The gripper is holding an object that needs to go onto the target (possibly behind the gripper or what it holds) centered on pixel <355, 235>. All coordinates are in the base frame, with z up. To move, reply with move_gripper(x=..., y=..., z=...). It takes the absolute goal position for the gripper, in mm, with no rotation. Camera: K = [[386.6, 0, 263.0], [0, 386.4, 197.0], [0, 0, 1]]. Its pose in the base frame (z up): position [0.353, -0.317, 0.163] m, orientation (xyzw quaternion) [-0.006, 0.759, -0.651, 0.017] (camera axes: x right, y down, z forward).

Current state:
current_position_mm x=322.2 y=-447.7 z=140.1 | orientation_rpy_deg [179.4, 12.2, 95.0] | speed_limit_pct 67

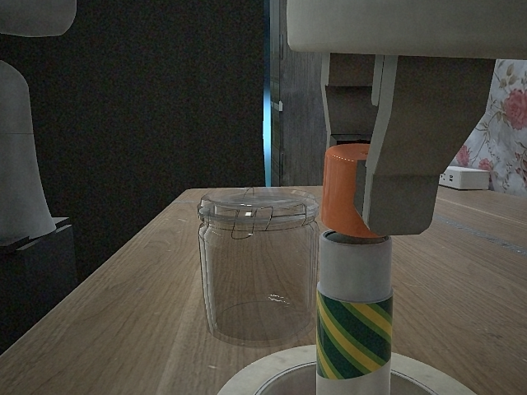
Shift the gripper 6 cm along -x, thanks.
move_gripper(x=262.2, y=-447.7, z=140.1)
